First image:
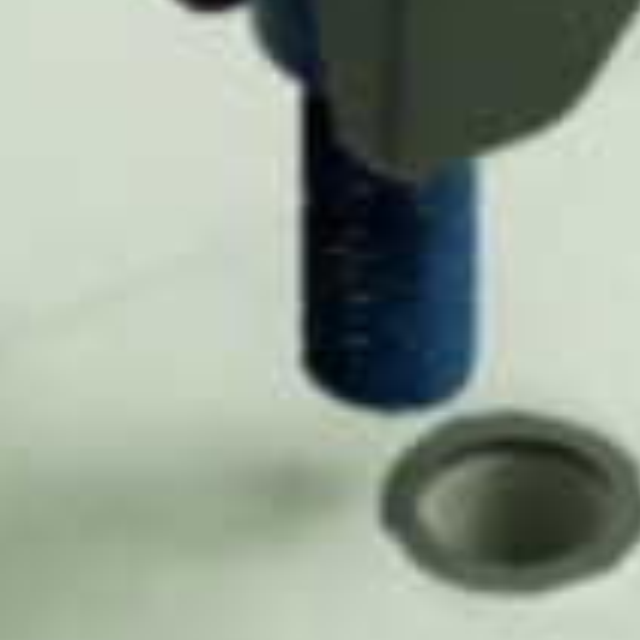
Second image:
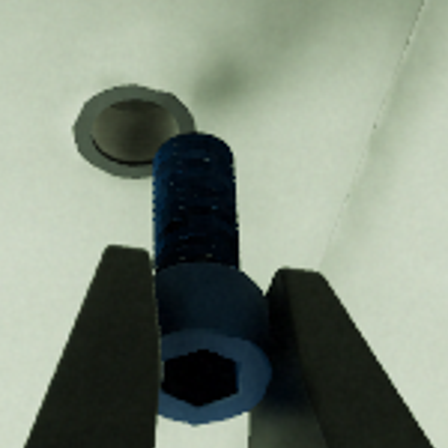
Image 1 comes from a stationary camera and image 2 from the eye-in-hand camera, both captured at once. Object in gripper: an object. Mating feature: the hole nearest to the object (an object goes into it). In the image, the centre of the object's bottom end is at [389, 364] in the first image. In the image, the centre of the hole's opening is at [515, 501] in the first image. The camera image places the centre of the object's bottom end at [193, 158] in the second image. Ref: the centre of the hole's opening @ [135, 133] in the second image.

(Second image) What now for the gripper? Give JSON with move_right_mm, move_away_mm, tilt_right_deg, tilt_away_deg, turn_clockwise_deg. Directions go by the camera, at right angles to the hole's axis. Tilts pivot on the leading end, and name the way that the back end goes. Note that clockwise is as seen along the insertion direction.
{"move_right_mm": -5.9, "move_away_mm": 2.1, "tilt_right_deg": 0, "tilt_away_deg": -1, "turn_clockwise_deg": 0}
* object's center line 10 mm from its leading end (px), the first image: [389, 196]
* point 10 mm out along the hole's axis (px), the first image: [515, 337]
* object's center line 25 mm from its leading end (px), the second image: [199, 351]
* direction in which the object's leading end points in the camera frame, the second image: [-0.04, -0.57, 0.82]
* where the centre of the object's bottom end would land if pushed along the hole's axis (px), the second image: [191, 116]
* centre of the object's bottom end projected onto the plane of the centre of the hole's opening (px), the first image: [390, 470]
